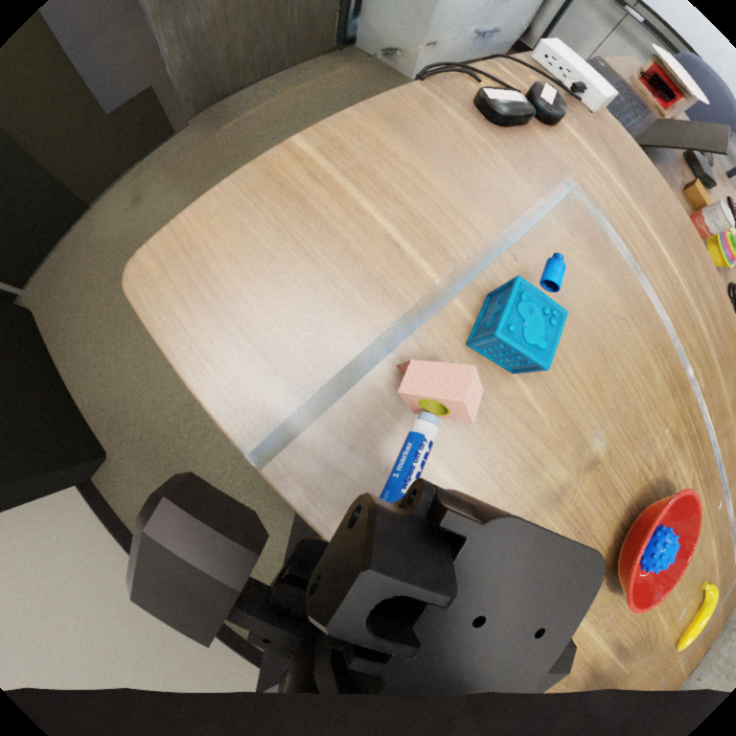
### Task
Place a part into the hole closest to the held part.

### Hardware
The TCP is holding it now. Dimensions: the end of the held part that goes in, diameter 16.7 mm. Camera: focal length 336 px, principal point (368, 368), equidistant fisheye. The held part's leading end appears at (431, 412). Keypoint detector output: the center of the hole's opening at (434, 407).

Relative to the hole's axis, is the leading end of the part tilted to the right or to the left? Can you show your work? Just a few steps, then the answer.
Leading end at (431, 412)
50 mm back along its center line: (400, 485)
If it were straight, that would be at (402, 486)
The difference has a component of 2.4 px to the left
At about 1.72 px/mm, that's 2.4 / 1.72 = 1.4 mm
Its rear end leans asin(1.4 / 50) = 2° that way, so its leading end points to the right
Answer: Right
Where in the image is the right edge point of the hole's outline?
(447, 412)
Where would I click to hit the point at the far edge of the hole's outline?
(432, 412)
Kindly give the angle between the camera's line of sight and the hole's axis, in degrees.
67°
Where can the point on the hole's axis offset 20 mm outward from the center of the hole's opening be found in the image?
(423, 436)
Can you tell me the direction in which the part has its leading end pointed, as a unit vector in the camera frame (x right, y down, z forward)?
[0.42, -0.80, 0.43]
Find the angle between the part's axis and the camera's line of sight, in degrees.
67°
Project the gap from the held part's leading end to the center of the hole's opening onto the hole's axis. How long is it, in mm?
2.8 mm
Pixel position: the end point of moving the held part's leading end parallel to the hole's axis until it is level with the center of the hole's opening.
(432, 408)
